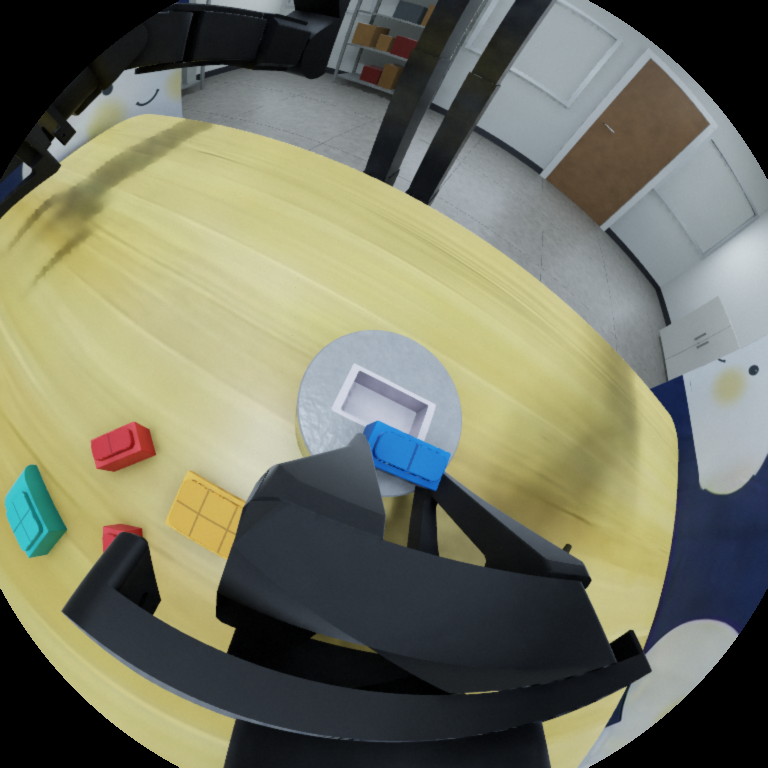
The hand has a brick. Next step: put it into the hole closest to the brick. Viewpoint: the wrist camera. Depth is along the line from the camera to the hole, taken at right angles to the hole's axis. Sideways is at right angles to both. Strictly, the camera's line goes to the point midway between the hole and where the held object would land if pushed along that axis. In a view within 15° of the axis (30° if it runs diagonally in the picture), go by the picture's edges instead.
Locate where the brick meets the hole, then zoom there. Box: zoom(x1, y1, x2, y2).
zoom(320, 350, 570, 600)
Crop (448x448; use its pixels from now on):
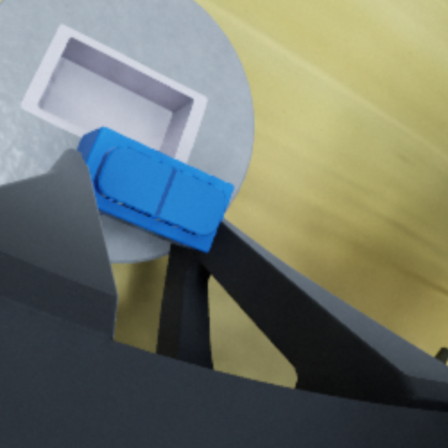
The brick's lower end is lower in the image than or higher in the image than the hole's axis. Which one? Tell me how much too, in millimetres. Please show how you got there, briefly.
Leading end at (131, 190), hole at (119, 103)
Gap along the axis ≈ 3.9 mm
Pushed straight in, it lands at (125, 192)
Its miss has a component of 80.8 px toward the bottom of the picture
Scale that way ≈ 4.07 px/mm
Offset = 80.8 / 4.07 = 19.9 mm
Answer: lower, 19.9 mm
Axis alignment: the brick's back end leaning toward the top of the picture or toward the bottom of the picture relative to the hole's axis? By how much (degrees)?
down, 4°
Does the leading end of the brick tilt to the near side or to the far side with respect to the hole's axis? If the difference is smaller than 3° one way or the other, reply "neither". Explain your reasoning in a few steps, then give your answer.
Leading end at (131, 190)
20 mm back along its center line: (159, 192)
If it were straight, that would be at (164, 180)
The difference has a component of 10.1 px to the near side
At about 4.62 px/mm, that's 10.1 / 4.62 = 2.2 mm
Its back end leans asin(2.2 / 20) = 6° that way, so its leading end points to the far side
Answer: far side
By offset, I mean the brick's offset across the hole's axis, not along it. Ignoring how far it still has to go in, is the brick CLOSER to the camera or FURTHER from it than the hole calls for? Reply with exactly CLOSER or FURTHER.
CLOSER
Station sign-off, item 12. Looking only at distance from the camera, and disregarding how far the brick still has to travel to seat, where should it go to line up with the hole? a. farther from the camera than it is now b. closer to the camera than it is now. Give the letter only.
a
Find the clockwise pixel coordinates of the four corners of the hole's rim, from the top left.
(70, 35), (194, 99), (170, 170), (36, 106)
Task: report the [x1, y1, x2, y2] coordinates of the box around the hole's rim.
[36, 35, 194, 170]
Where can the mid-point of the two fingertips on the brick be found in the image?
(128, 200)
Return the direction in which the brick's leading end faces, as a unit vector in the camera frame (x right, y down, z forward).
[-0.25, 0.22, 0.94]
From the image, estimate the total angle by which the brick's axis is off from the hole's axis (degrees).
8°
